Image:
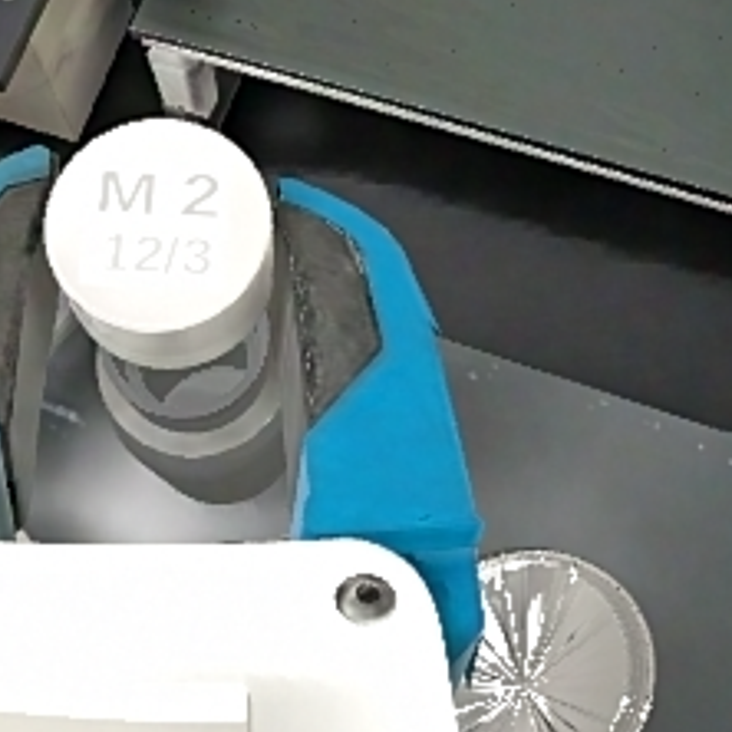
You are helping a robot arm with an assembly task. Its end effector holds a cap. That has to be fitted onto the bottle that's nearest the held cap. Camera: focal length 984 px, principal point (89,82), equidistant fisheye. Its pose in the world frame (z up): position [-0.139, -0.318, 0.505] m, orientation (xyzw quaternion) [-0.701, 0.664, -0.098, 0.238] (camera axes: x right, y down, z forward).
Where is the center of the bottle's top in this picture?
(182,333)

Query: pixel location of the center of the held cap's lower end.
(170,266)

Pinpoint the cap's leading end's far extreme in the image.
(136,176)

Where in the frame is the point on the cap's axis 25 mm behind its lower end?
(157,224)

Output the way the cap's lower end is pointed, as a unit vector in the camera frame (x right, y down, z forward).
[0.17, 0.46, 0.87]

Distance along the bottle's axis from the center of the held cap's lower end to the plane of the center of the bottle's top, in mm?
Hard to tell from nearly end-on: probably 0 to 15 mm. A side view would help.

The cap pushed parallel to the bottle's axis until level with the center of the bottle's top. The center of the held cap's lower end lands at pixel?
(175,280)

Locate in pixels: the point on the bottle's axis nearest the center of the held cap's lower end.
(178,321)

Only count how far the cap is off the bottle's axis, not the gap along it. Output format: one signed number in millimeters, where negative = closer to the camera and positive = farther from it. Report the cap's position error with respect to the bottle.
11.3

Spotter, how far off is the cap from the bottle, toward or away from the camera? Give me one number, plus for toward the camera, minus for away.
-11.3 mm

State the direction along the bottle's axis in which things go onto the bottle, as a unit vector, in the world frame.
[0.00, 0.00, -1.00]

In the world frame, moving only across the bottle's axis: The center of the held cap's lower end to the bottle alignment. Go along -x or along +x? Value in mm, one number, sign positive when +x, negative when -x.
-11.3

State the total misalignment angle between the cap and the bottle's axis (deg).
1°
